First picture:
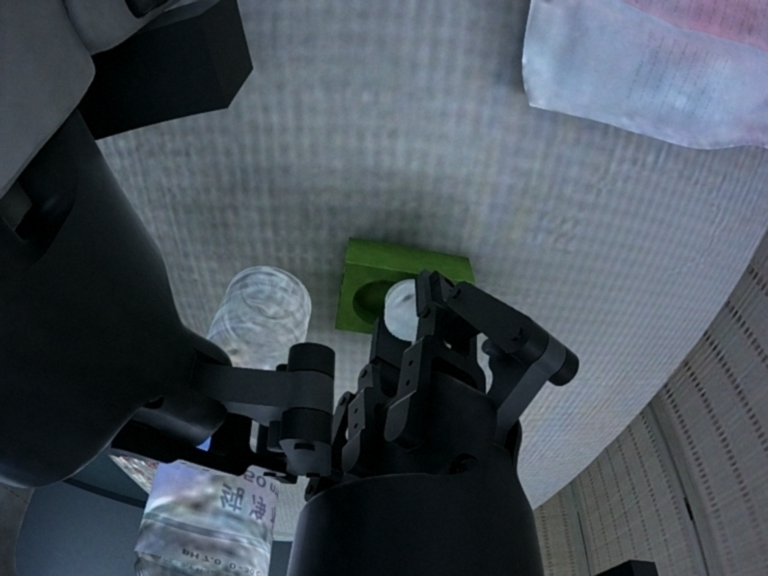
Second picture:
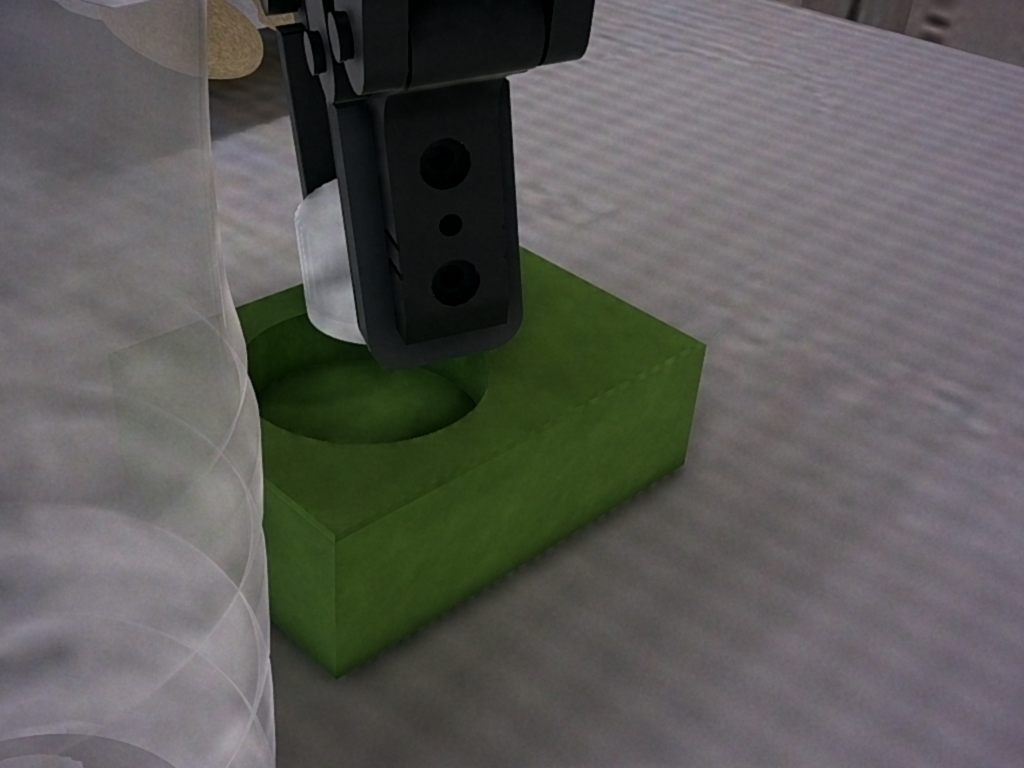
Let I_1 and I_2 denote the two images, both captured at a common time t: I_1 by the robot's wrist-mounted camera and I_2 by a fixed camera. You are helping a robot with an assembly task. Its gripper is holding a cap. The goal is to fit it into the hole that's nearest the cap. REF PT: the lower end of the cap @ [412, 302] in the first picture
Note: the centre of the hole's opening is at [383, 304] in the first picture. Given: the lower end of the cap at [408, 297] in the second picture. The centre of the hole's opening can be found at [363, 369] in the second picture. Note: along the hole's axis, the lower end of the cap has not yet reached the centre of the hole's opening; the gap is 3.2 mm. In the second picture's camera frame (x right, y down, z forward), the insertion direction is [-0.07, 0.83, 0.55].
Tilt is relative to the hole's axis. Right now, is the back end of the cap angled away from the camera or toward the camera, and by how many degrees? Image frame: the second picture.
Away from the camera, 4 degrees
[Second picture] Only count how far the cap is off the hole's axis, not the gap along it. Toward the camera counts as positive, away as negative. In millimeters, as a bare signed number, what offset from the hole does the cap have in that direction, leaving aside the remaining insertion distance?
-15
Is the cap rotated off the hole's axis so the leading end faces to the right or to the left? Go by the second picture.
right
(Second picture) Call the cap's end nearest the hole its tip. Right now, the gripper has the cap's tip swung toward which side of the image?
Right
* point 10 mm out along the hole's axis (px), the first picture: [383, 317]
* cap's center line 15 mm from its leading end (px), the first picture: [413, 318]
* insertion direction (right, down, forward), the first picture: [0.01, -0.64, 0.76]
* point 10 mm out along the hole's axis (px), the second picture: [363, 309]
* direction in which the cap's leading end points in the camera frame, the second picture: [0.07, 0.86, 0.50]
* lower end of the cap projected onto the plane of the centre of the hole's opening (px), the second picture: [408, 315]
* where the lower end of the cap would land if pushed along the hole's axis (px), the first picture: [412, 298]
